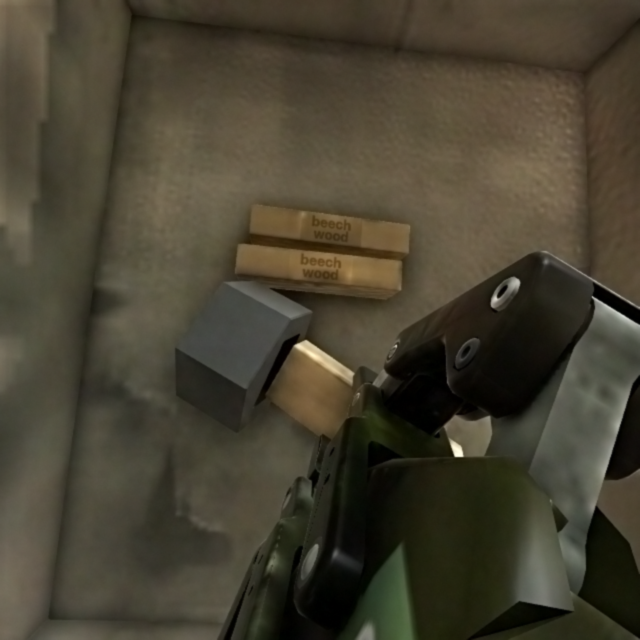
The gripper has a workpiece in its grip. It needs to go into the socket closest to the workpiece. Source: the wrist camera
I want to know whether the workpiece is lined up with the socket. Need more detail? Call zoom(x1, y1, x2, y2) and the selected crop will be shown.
zoom(230, 310, 370, 450)
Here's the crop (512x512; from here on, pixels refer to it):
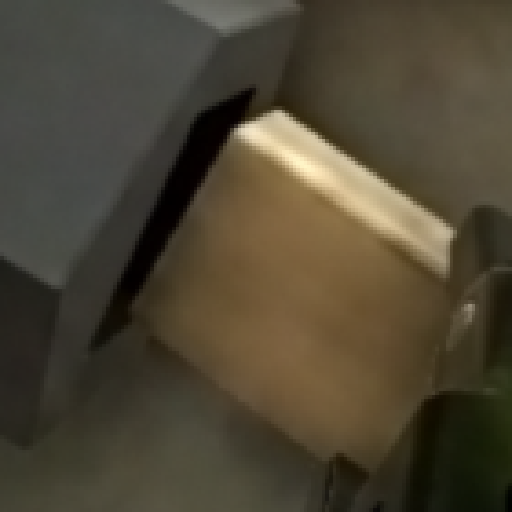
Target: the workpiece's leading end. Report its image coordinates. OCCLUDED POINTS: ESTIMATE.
[202, 208]
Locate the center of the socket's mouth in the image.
[174, 217]
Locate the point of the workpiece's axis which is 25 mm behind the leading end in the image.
[389, 335]
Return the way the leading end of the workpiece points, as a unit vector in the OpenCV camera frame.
[-0.83, -0.53, 0.18]
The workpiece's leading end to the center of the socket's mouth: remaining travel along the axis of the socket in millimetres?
2.2 mm
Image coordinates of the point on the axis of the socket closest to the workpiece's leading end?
[190, 226]
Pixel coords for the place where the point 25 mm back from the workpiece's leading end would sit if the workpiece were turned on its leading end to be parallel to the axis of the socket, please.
[398, 319]
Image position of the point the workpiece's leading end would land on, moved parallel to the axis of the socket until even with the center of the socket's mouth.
[185, 198]
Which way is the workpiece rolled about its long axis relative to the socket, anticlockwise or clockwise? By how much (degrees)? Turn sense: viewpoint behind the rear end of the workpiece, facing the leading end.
Clockwise, 1°
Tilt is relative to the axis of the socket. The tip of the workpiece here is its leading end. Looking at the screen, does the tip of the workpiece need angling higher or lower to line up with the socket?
Lower
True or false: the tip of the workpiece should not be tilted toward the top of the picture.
True
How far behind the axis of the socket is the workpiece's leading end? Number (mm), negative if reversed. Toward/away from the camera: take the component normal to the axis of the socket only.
0.3
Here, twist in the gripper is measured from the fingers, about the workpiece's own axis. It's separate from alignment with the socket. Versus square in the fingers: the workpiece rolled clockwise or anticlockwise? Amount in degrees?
Anticlockwise, 2°
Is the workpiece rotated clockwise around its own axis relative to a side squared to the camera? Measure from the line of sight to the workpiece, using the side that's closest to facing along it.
No
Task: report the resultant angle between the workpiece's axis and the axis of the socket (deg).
4°
